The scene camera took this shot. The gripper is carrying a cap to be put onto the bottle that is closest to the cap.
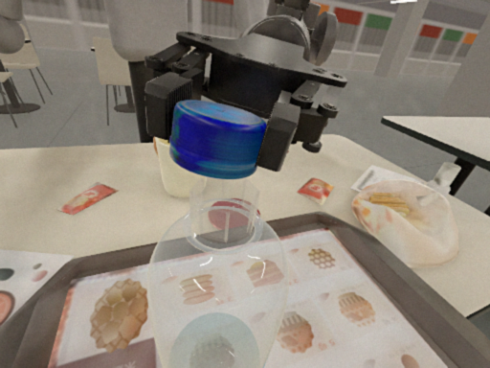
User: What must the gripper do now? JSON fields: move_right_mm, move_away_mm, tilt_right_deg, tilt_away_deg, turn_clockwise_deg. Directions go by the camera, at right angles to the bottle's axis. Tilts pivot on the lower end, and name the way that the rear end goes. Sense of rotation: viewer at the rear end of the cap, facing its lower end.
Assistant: {"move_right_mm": 4.5, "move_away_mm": -4.7, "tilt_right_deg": -8, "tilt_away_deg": -4, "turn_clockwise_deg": 0}

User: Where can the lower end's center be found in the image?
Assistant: [214, 159]

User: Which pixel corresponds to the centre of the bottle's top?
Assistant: [225, 191]

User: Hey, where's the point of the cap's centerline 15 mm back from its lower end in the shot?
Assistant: [222, 117]

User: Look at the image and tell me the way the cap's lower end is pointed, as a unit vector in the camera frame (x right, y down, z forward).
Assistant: [-0.23, 0.86, 0.45]

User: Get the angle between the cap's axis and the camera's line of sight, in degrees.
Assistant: 68 deg

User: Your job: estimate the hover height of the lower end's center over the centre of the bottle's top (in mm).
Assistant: 11 mm

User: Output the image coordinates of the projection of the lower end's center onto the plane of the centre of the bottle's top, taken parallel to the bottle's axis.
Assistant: [213, 183]

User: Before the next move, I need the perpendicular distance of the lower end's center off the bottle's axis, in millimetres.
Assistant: 7 mm
